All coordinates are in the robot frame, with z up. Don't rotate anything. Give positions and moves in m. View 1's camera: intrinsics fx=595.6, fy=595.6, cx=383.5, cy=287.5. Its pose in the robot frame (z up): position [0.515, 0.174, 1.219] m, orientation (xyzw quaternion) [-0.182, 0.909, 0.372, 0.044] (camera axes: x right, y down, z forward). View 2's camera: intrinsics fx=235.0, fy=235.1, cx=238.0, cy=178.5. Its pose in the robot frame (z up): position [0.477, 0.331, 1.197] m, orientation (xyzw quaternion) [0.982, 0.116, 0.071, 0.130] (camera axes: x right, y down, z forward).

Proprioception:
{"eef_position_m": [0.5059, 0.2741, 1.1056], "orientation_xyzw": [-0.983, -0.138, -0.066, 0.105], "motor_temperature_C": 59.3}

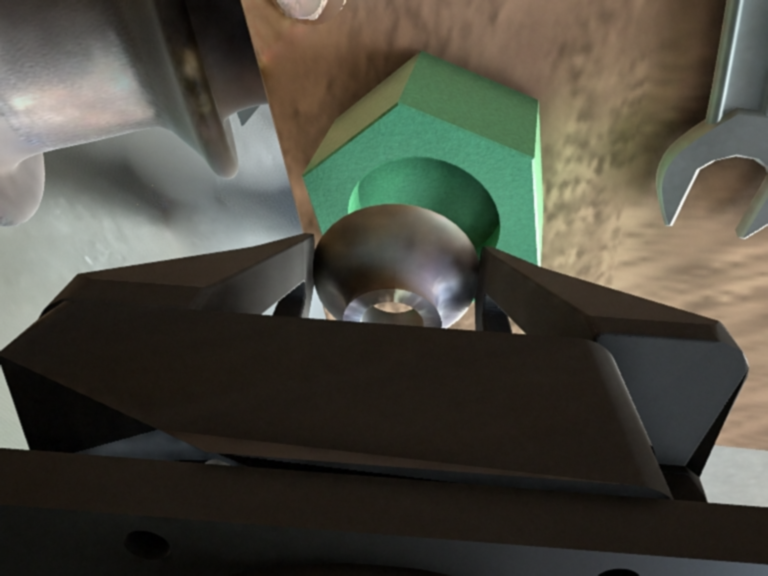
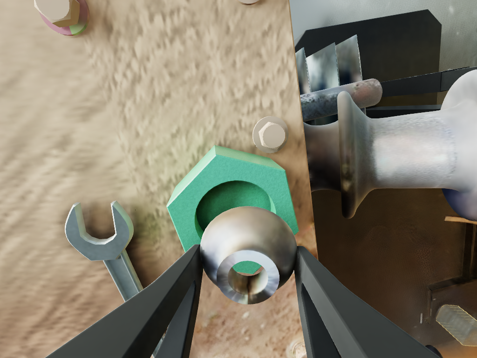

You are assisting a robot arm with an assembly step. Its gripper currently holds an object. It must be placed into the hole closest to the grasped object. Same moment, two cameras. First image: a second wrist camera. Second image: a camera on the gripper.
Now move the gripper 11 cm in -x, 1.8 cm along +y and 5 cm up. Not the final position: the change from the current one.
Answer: [-0.1100, 0.0180, 0.0500]
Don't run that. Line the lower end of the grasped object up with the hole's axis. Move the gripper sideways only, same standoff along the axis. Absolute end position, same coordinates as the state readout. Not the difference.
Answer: [0.5021, 0.2762, 1.1056]
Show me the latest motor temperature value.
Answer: 59.3 C
